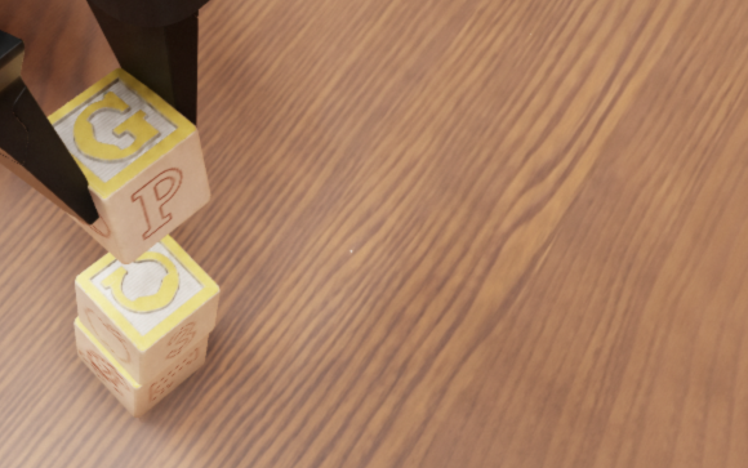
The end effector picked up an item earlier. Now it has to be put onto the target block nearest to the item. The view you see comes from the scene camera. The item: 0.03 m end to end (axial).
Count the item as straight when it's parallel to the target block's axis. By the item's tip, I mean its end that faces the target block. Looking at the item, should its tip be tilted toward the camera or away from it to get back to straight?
away

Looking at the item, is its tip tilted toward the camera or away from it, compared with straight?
toward

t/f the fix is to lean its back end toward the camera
true

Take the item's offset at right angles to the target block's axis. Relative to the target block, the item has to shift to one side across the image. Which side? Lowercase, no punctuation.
right

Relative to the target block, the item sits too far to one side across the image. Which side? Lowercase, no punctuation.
left

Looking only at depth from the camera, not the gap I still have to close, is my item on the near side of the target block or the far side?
It's on the far side.

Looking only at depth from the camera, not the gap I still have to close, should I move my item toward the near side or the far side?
Toward the near side.

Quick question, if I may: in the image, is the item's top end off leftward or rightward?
It is off 10° leftward.

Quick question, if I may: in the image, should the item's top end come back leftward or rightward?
It should come back 10° rightward.

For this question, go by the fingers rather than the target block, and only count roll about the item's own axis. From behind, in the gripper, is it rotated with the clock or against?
with

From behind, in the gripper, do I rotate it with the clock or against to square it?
against

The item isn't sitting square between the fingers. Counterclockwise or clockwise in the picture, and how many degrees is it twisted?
Clockwise, 5°
